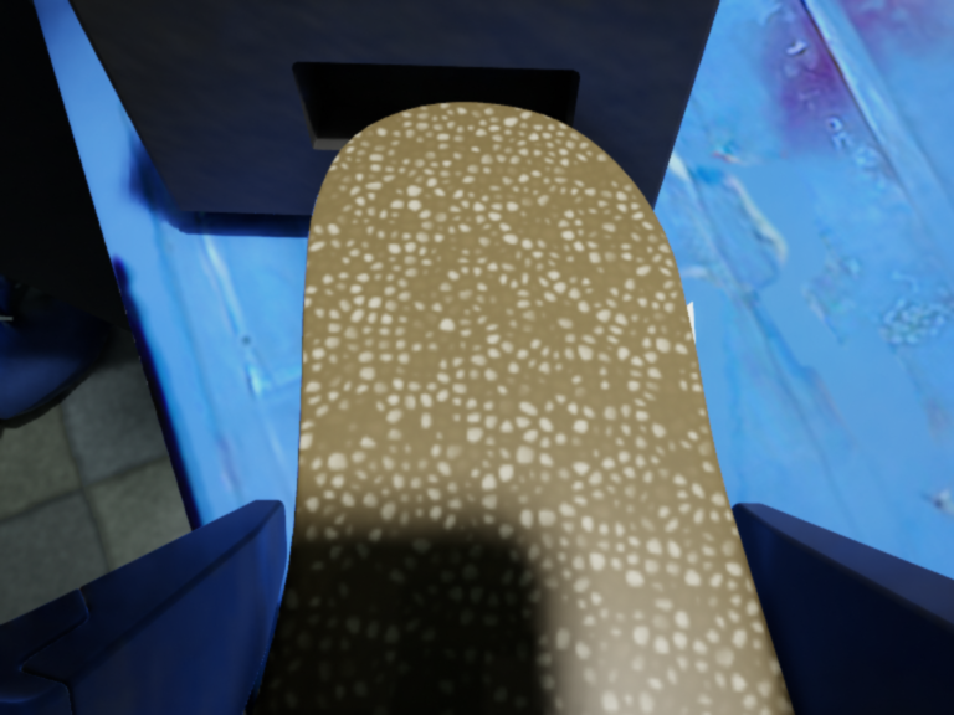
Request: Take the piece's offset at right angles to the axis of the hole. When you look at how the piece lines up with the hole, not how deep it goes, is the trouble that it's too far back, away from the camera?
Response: Yes
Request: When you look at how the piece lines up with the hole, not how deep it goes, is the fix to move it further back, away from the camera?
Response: No
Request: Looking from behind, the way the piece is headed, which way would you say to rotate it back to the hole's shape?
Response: Counterclockwise.
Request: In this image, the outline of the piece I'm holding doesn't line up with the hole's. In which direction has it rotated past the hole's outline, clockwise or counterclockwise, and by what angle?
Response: Clockwise, 3°.
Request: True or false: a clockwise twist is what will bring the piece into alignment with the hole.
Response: False
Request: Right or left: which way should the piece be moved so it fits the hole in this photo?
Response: left
